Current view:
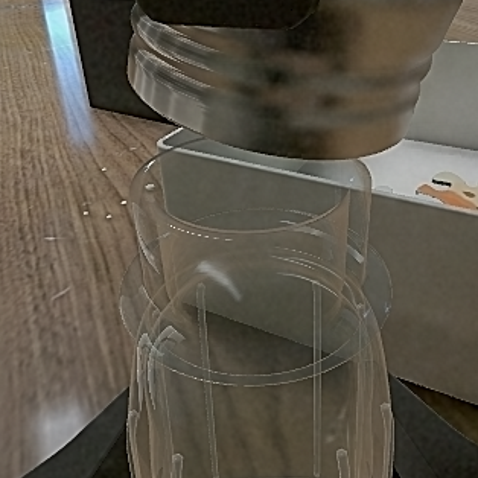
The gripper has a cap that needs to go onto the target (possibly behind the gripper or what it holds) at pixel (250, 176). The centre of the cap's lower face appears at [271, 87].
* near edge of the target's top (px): [250, 244]
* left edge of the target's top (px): [130, 180]
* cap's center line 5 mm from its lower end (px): [280, 46]
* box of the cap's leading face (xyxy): [128, 35, 408, 161]
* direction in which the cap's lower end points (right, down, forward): [-0.19, 0.80, 0.57]
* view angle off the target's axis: 63°
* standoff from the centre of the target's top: 11 mm
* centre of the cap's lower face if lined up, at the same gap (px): [247, 94]
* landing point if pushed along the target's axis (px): [273, 168]
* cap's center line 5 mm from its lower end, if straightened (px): [270, 44]
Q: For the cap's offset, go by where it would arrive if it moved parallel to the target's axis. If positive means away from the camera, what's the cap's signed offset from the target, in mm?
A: +2 mm
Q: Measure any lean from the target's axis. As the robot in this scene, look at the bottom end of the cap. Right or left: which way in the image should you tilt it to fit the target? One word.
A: right
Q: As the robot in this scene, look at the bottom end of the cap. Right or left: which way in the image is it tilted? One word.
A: left
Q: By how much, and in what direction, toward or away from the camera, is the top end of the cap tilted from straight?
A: 5° toward the camera
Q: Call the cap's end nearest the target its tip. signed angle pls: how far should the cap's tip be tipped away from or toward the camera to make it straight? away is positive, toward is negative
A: -5°
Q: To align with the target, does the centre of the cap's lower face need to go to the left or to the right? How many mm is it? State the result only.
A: left, 3 mm
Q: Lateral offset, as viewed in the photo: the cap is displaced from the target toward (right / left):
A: Right
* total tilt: 13°
